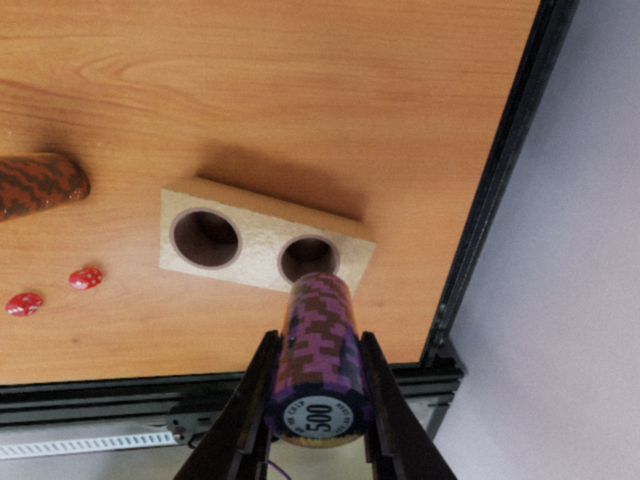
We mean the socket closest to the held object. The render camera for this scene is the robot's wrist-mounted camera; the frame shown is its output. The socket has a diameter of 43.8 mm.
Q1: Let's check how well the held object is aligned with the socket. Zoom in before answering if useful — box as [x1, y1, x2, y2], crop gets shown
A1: [160, 210, 420, 470]
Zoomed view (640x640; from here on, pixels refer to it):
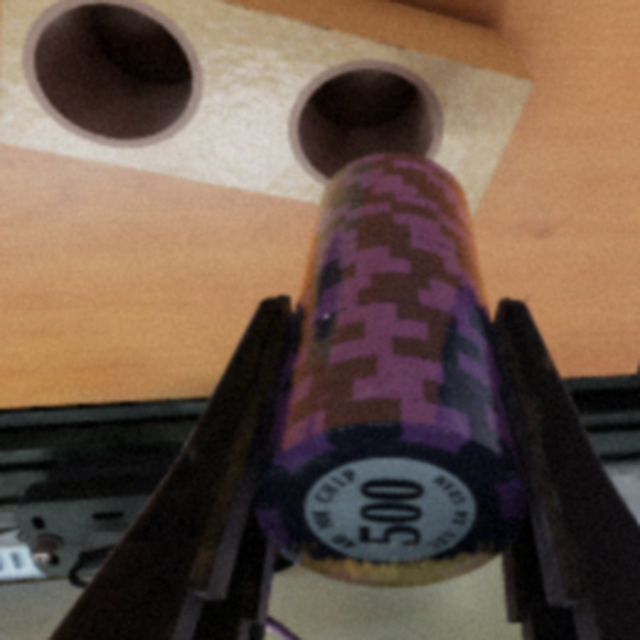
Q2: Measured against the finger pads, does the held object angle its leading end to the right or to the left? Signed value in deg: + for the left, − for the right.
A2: 0
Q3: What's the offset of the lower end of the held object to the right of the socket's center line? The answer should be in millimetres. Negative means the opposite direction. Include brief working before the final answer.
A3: Leading end at [393, 217], socket at [366, 131]
Gap along the axis ≈ 36.9 mm
Pushed straight in, it lands at [383, 143]
Its miss has a component of 15.5 px to the right
Scale that way ≈ 3.1 px/mm
Offset = 15.5 / 3.1 = 5.0 mm
Answer: 5.0
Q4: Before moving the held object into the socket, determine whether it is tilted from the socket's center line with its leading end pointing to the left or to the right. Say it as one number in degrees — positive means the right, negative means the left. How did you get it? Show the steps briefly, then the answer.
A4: Leading end at [393, 217]
50 mm back along its center line: [391, 393]
If it were straight, that would be at [418, 398]
The difference has a component of 25.8 px to the left
At about 5.58 px/mm, that's 25.8 / 5.58 = 4.6 mm
Its rear end leans asin(4.6 / 50) = 5° that way, so its leading end points to the right
Answer: 5
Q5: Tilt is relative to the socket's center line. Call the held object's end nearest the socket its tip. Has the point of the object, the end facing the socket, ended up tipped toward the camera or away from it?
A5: Away from it
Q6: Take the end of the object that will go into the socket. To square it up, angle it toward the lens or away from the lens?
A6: Toward the lens
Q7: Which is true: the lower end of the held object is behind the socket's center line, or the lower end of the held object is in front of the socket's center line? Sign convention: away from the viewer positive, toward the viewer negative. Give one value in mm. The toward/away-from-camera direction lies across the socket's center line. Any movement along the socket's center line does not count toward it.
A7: 5.2
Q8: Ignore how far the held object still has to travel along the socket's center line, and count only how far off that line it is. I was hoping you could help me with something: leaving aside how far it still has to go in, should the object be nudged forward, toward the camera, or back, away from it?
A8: forward
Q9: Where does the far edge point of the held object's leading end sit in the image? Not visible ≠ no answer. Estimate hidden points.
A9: [399, 276]
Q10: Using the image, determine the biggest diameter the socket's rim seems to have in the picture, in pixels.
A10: 137
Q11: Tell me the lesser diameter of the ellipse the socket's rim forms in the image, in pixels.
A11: 118
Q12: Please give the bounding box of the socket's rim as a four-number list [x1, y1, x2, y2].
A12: [297, 69, 434, 187]
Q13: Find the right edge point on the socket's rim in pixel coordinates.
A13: [434, 123]
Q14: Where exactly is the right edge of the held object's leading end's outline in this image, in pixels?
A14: [469, 212]
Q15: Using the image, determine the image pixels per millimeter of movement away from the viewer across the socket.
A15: 2.7
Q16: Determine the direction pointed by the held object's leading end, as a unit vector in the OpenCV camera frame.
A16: [0.01, -0.39, 0.92]
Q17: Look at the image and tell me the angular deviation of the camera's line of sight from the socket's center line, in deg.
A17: 31
